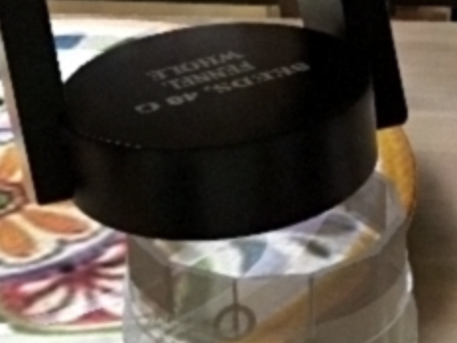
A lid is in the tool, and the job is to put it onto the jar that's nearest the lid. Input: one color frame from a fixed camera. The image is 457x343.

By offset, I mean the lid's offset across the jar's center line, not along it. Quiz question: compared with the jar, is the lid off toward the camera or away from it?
Away from it
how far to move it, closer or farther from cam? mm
closer, 6.4 mm
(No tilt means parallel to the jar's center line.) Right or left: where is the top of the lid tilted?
left
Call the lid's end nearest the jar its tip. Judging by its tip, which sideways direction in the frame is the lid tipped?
Right
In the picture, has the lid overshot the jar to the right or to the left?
It has overshot to the left.
